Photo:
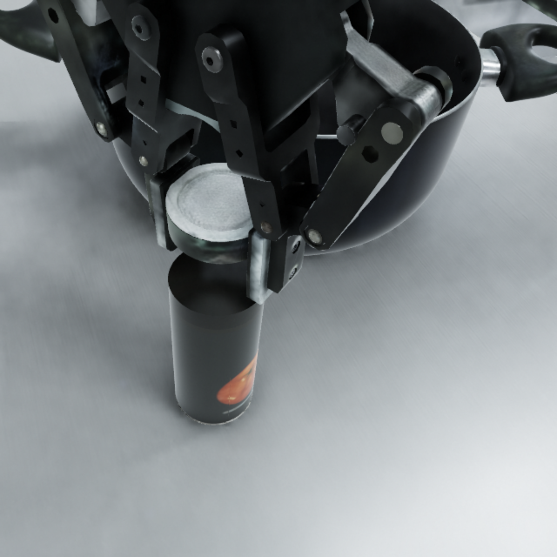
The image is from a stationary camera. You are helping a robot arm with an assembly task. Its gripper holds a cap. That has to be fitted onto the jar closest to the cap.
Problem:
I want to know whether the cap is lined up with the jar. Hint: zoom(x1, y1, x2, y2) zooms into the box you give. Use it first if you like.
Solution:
zoom(110, 140, 320, 350)
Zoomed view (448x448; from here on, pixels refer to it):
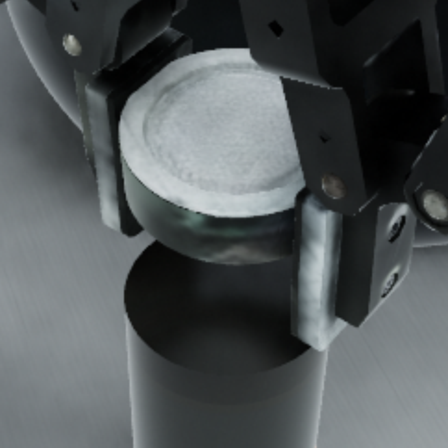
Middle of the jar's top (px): [230, 292]
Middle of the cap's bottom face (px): [238, 177]
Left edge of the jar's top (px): [123, 289]
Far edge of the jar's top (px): [232, 218]
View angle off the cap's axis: 44 degrees
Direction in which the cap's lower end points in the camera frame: [-0.06, 0.62, 0.78]
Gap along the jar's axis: 25.8 mm
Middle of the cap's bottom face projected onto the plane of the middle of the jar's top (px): [235, 276]
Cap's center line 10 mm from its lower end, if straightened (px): [240, 135]
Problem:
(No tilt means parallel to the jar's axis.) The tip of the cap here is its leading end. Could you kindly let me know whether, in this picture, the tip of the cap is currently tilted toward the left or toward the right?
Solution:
The tip is tilted toward the right.
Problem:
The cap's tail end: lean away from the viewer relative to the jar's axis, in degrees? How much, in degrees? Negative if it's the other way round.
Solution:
-3
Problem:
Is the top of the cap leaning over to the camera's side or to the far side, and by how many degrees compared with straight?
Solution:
To the camera's side, 3 degrees.
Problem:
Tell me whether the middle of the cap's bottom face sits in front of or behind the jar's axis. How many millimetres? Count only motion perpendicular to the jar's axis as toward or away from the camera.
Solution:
Behind, 4.3 mm
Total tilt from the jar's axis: 4 degrees
